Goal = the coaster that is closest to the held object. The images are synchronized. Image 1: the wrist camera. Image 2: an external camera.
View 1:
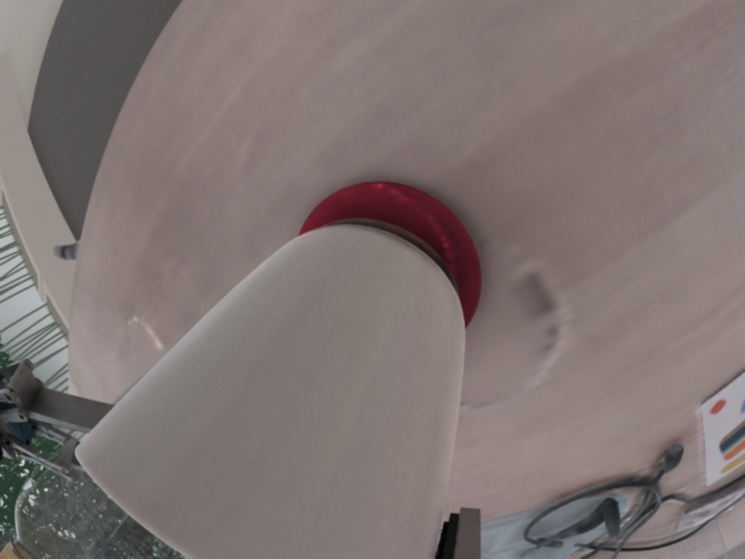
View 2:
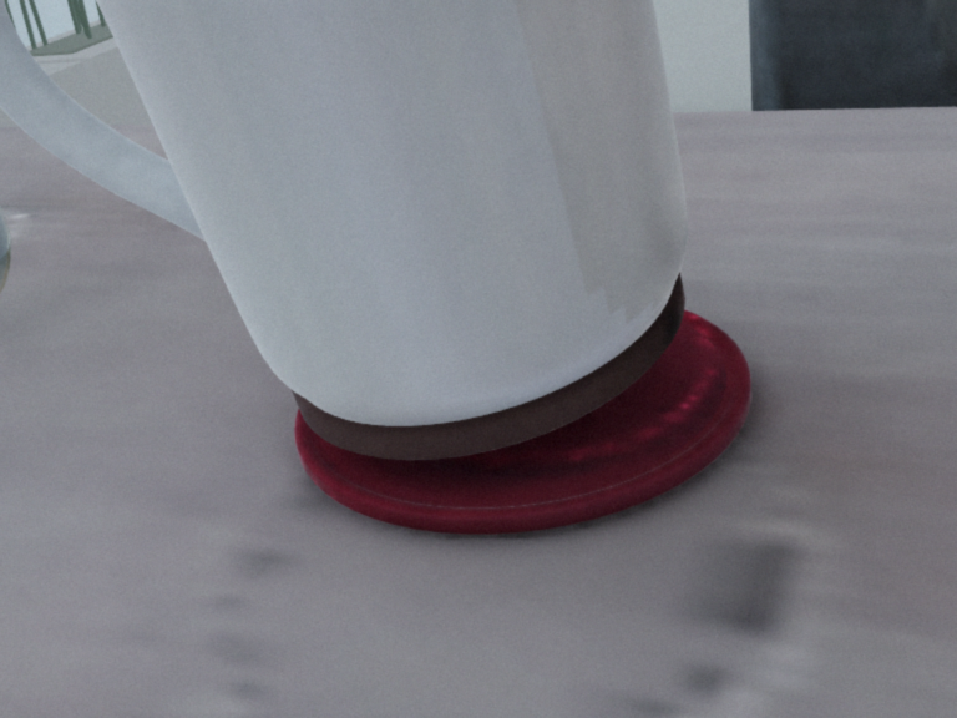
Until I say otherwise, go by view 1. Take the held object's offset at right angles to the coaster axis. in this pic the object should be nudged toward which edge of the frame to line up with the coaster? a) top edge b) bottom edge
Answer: a
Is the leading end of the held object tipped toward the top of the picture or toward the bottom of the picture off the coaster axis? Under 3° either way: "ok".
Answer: up
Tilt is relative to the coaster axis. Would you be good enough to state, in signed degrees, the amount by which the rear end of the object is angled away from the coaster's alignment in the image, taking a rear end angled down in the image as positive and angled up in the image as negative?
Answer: +9°
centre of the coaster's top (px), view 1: (381, 281)
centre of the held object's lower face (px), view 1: (370, 300)
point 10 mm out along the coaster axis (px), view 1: (374, 291)
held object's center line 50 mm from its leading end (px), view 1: (323, 392)
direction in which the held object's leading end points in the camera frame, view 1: [0.29, -0.54, 0.79]
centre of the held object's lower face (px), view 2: (487, 339)
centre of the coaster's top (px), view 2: (518, 384)
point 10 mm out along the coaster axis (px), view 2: (511, 338)
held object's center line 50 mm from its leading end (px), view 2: (408, 91)
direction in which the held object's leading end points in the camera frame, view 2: [0.27, 0.83, 0.49]
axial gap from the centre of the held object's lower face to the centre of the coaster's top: 10.6 mm
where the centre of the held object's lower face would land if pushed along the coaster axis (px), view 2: (495, 387)
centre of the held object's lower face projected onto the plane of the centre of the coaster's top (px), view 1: (377, 289)
